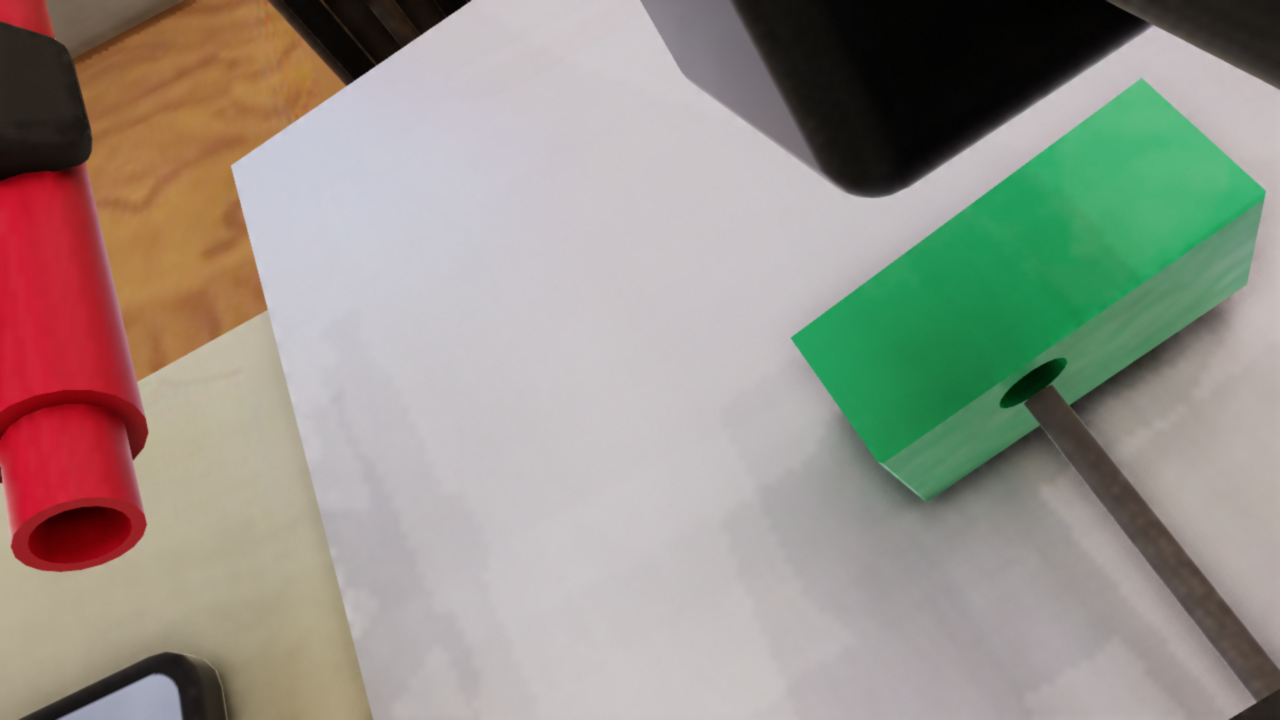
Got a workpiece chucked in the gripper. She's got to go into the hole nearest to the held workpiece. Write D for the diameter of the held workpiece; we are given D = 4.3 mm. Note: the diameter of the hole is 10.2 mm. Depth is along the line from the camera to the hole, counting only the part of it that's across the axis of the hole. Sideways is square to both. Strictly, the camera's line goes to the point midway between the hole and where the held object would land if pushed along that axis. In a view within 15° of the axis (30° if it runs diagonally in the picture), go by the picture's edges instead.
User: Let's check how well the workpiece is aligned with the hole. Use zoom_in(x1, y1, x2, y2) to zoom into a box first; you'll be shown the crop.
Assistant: zoom_in(940, 280, 1280, 620)
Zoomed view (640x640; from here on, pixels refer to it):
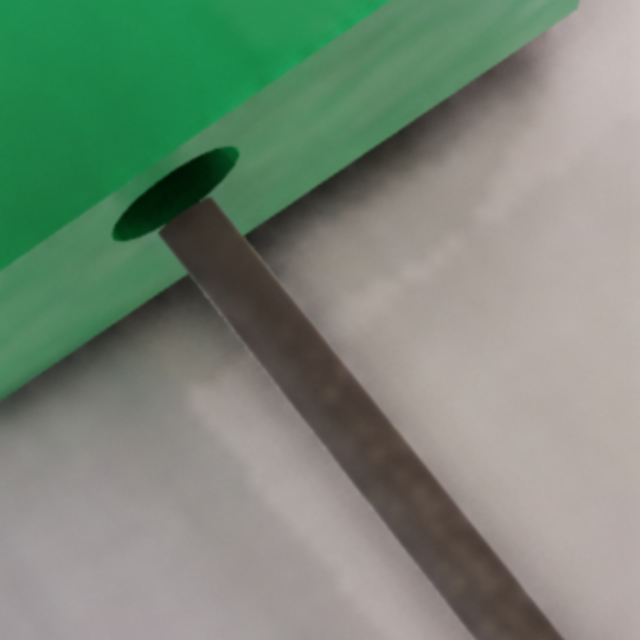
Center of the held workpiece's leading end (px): [184, 215]
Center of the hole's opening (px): [175, 194]
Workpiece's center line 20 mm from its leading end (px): [377, 460]
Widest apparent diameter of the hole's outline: 154 px
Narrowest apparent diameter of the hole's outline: 41 px
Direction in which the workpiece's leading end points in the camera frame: [-0.50, -0.79, 0.35]
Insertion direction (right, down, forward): [-0.45, -0.75, 0.48]
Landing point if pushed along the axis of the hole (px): [172, 199]
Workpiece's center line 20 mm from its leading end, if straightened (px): [382, 454]

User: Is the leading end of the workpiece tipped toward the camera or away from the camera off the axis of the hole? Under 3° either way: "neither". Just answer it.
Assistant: Toward

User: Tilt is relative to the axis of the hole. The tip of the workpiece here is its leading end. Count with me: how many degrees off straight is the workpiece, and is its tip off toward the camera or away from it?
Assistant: 8 degrees, toward the camera.
